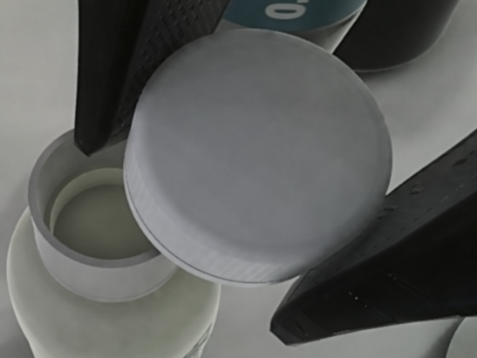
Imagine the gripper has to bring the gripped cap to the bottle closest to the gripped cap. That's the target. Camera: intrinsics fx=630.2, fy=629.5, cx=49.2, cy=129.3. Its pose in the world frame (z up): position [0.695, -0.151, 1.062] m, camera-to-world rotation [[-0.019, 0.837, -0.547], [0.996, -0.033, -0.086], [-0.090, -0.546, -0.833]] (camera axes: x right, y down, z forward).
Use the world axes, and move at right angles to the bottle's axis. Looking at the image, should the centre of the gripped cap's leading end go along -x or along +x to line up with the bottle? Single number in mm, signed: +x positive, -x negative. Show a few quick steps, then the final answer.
Move right ≈ -22.4 mm, along [0.20, 0.98, 0.00]
Move to the far side ≈ 0.8 mm, along [-0.98, 0.20, 0.00]
x: -22.4 × 0.2 + 0.8 × -0.98 = -5.3 mm
Answer: -5.3

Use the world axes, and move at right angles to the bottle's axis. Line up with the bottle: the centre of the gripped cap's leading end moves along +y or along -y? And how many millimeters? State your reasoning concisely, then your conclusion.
Move right ≈ -22.4 mm, along [0.20, 0.98, 0.00]
Move to the far side ≈ 0.8 mm, along [-0.98, 0.20, 0.00]
y: -22.4 × 0.98 + 0.8 × 0.2 = -21.8 mm
Answer: 21.8 mm -y

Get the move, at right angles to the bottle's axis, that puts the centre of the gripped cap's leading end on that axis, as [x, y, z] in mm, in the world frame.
[-5.3, -21.8, 0.0]

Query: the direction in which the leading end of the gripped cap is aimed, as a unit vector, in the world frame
[-0.16, -0.05, -0.99]

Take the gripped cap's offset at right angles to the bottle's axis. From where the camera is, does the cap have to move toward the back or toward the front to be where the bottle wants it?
back

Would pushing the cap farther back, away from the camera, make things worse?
No

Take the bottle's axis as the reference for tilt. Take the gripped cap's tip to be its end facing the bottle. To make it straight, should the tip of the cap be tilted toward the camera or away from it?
The tip should be tilted 9° toward the camera.

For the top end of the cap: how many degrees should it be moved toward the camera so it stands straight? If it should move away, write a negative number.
-9°

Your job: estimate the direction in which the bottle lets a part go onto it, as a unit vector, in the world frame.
[0.00, 0.00, -1.00]

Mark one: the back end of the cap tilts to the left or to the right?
right
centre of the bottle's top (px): [109, 189]
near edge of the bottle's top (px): [94, 267]
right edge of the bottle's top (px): [194, 202]
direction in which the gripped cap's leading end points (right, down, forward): [0.04, 0.40, 0.91]
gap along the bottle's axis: 14.5 mm
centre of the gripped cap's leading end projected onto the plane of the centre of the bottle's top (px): [223, 210]
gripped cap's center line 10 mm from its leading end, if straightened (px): [245, 143]
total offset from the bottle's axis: 22.4 mm
